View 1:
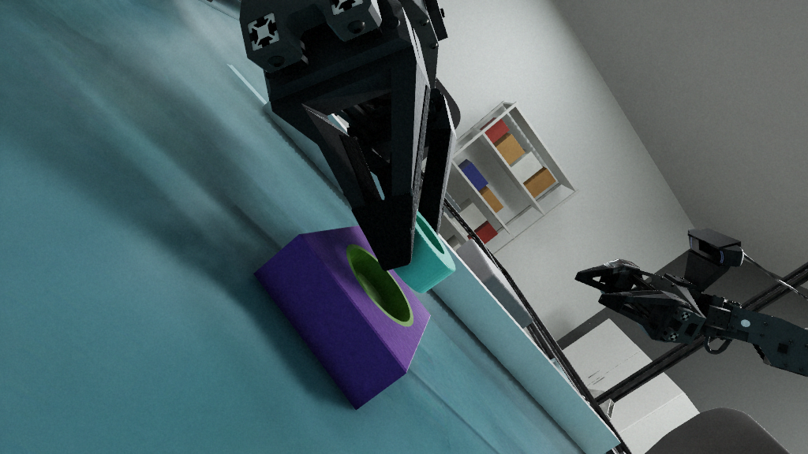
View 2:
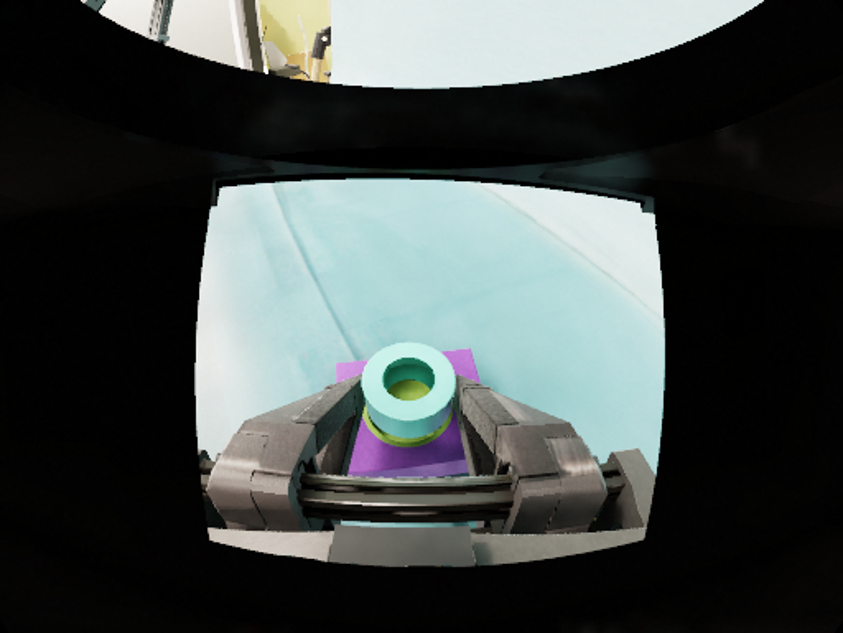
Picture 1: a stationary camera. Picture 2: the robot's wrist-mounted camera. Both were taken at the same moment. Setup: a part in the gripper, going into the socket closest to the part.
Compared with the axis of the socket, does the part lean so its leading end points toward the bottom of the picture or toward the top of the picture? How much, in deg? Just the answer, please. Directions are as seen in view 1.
2.3 degrees up

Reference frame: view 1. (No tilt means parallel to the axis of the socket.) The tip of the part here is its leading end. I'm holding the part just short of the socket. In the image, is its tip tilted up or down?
Up

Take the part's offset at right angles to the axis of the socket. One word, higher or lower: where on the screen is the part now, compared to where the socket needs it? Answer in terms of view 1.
higher

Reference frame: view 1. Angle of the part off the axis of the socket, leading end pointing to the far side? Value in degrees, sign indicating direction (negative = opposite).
1.0
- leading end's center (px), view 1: [398, 256]
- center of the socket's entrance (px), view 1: [381, 283]
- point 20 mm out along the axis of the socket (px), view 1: [412, 259]
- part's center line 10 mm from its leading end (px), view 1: [414, 244]
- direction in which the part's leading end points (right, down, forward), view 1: [-0.78, 0.59, 0.19]
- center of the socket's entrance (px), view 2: [407, 404]
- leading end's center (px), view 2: [409, 399]
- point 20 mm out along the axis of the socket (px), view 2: [406, 385]
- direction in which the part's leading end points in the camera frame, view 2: [-0.02, 0.69, 0.72]
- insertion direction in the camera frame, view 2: [-0.01, 0.66, 0.75]
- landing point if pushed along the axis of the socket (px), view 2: [409, 412]
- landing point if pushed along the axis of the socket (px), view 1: [374, 275]
